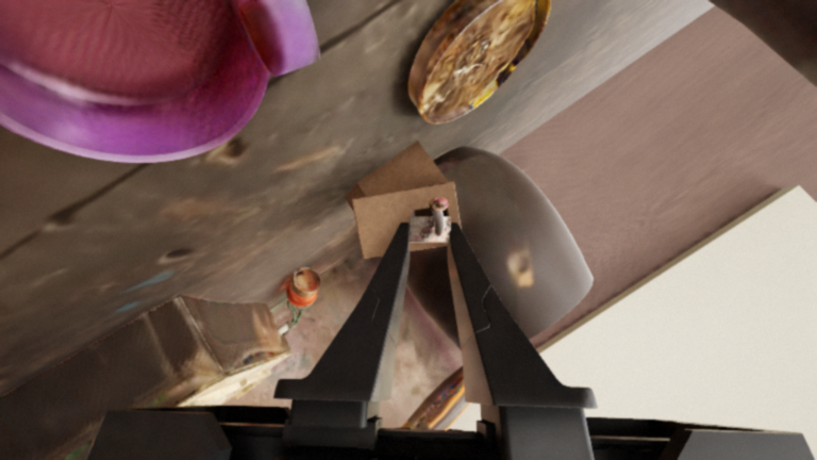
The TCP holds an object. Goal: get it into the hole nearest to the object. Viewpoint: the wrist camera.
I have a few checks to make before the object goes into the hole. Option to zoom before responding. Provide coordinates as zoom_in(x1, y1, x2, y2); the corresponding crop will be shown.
zoom_in(370, 150, 500, 280)
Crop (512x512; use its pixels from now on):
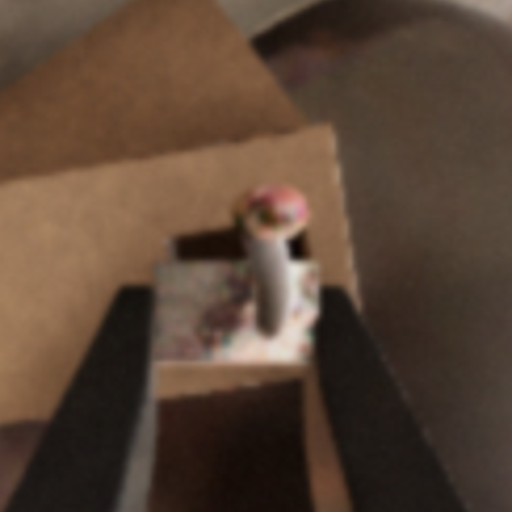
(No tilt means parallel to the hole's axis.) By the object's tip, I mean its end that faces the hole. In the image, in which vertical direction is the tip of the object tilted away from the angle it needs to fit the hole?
Down
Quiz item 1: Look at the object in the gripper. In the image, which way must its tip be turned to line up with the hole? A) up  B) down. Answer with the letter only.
A
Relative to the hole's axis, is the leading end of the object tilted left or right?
Left
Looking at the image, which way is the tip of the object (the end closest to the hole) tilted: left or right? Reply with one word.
left
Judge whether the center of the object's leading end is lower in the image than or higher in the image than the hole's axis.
Lower
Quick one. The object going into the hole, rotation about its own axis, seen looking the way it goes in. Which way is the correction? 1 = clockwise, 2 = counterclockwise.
2
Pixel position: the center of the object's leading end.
(231, 318)
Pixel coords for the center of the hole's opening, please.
(241, 270)
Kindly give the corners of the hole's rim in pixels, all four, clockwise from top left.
(164, 238), (304, 214), (317, 302), (179, 324)
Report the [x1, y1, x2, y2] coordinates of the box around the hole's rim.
[164, 214, 317, 324]
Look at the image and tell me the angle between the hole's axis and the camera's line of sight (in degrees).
6.1
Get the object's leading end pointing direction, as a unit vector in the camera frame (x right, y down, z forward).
[0.01, 0.08, 1.00]
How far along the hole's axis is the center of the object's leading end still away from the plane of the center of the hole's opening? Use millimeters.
Can't tell exactly when looking along the axis: about 21 to 39 mm. A side view would settle it.
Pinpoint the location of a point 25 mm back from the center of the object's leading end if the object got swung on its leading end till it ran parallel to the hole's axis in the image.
(231, 356)
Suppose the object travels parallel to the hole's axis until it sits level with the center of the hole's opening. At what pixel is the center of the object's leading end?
(231, 291)
